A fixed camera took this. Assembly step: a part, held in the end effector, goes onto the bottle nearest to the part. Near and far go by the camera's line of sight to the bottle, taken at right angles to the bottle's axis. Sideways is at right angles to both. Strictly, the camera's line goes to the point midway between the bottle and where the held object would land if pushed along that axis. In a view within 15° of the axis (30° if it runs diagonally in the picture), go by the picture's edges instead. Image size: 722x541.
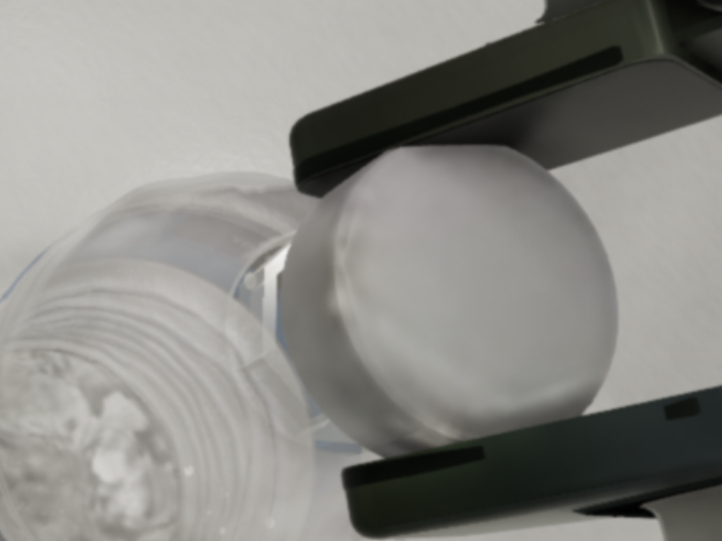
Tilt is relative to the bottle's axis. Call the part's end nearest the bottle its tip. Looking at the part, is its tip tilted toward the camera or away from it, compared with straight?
toward
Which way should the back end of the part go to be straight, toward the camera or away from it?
Toward the camera, by 5°.
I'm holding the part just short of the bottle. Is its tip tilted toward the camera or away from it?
Toward the camera.
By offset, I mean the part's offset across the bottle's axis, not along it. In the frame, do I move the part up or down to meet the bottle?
up
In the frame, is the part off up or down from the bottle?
down
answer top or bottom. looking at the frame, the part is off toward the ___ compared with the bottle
bottom
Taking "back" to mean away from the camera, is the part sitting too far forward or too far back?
too far forward
